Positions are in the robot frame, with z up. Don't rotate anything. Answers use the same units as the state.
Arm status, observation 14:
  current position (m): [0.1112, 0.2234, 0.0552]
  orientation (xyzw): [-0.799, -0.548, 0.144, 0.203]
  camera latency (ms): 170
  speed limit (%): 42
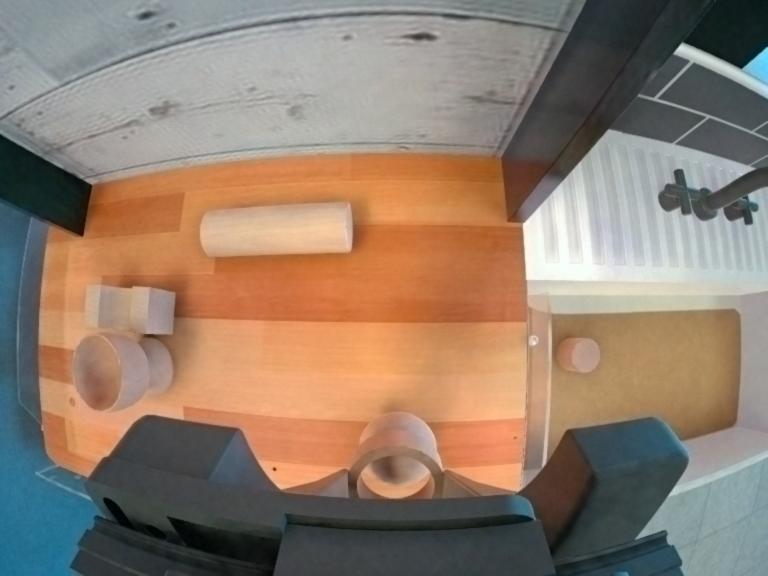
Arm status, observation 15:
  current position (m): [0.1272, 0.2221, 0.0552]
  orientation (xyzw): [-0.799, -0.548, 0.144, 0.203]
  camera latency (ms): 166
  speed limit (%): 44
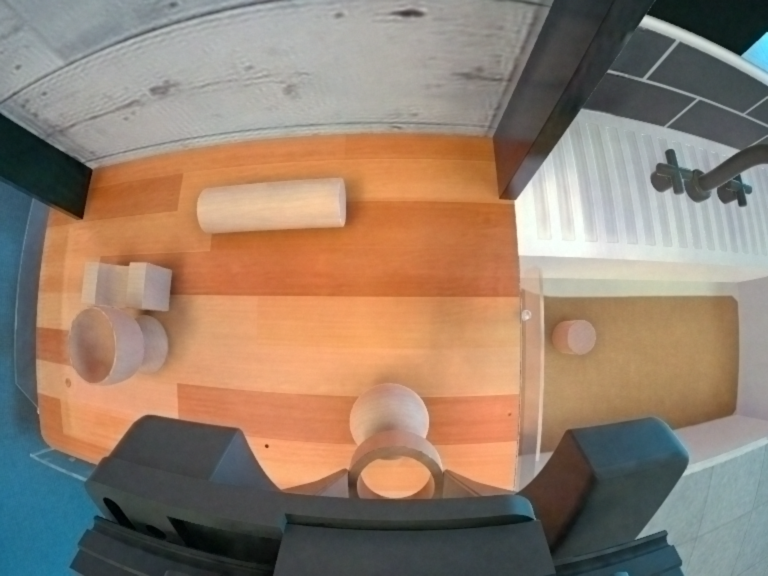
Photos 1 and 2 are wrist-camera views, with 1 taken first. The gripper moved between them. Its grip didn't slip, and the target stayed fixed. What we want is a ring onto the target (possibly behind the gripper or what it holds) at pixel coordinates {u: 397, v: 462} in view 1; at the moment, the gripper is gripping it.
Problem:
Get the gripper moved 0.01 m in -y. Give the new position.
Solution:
[0.1272, 0.2121, 0.0552]

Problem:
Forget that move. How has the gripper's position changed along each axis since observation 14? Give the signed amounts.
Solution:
[0.0160, -0.0013, 0.0000]
